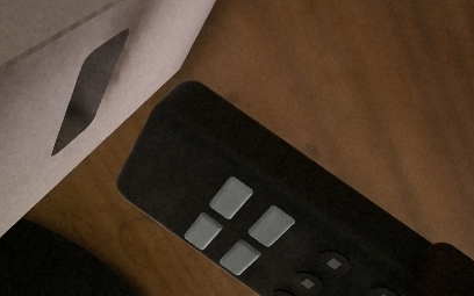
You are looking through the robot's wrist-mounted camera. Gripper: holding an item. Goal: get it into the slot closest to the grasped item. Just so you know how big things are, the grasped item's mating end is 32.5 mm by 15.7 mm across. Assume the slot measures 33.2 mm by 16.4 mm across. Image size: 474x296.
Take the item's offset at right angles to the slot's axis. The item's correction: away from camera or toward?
Toward the camera.
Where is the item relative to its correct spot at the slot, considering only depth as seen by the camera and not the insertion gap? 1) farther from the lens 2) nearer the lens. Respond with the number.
1
